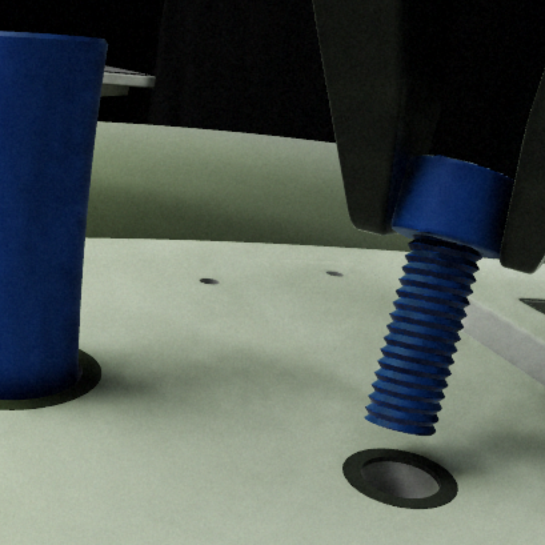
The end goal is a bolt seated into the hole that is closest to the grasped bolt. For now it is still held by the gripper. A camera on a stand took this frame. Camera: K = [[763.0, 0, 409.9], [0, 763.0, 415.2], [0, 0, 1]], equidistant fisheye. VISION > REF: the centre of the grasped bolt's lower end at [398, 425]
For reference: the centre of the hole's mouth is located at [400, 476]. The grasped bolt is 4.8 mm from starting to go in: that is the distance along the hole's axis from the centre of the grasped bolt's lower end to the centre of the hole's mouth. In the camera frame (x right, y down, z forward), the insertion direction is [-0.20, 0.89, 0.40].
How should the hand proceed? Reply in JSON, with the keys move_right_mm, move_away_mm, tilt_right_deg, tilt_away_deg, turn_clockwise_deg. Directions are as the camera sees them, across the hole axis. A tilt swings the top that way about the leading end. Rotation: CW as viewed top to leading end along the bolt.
{"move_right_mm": 1.4, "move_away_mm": -2.4, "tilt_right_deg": -2, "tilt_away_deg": -16, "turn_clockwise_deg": 0}

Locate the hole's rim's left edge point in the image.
[360, 467]

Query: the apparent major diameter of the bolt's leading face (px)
74

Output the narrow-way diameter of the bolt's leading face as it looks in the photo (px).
11

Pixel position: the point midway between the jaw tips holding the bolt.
[445, 248]

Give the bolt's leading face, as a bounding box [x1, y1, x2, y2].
[362, 414, 434, 436]

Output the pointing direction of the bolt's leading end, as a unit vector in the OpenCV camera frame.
[-0.25, 0.96, 0.13]

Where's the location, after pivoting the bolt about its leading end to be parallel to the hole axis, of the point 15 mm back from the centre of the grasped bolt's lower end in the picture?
[428, 294]

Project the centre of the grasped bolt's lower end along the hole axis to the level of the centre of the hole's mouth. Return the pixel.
[390, 463]
